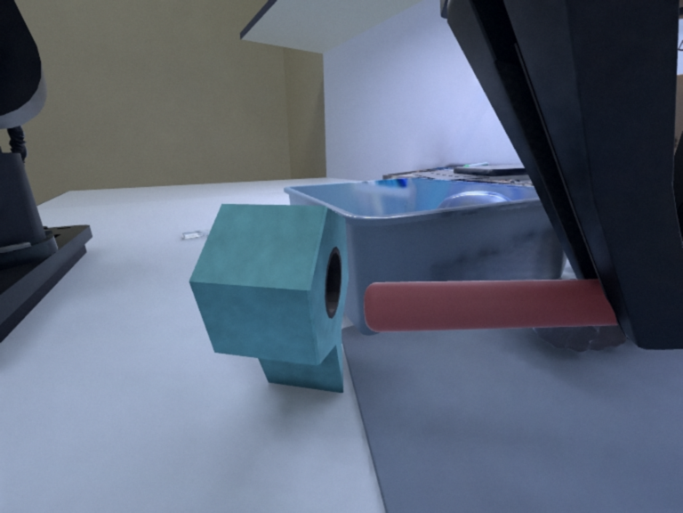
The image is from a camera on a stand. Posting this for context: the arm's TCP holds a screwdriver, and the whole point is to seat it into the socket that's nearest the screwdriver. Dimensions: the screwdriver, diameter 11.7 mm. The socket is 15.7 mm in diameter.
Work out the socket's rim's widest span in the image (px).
60
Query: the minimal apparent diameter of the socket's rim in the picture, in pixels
13
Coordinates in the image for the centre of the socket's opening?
(334, 282)
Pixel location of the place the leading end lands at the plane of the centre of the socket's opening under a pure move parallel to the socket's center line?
(327, 304)
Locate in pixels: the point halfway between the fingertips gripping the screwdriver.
(649, 323)
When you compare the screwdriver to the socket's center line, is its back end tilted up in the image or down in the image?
Up
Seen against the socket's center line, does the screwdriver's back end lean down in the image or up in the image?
Up
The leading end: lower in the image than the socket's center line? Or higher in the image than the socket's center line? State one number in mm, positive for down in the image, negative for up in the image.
6
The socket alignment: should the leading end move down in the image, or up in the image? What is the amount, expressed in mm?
6 mm up
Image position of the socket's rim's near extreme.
(326, 280)
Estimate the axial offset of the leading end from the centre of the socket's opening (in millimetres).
9
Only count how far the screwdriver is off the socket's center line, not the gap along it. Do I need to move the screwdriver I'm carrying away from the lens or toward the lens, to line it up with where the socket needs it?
I need to move it away from the lens.
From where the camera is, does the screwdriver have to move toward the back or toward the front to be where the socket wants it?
back
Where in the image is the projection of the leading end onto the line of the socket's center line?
(369, 284)
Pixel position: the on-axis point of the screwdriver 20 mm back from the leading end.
(452, 306)
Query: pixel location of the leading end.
(365, 307)
